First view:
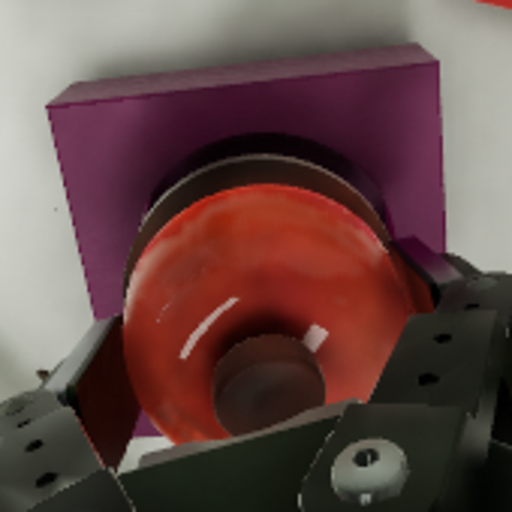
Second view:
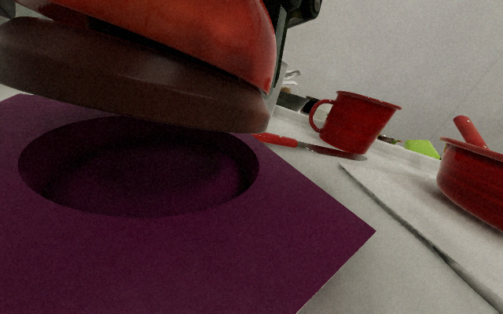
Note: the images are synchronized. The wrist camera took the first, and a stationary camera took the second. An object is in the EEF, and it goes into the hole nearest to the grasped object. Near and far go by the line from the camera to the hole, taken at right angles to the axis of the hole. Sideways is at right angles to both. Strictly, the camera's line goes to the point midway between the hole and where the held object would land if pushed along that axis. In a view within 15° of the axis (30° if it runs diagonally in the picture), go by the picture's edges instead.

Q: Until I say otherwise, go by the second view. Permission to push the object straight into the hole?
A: No. Swing the object's tail end 3° left and 9° to the near side, pivoting on its leading end. Then guide it straight in.
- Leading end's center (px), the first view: (261,286)
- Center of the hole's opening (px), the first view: (265,253)
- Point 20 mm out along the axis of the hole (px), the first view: (265,295)
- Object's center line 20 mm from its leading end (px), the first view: (265,325)
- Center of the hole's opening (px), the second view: (174,144)
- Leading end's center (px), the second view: (174,107)
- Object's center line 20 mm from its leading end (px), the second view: (180,47)
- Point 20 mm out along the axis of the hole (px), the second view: (177,96)
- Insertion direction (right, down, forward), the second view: [-0.27, 0.86, 0.43]
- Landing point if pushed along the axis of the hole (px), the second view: (172,144)
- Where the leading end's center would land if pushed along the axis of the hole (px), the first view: (262,254)
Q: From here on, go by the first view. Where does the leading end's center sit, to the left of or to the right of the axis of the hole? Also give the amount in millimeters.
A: 1.0 mm left
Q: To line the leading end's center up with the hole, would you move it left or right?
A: Right
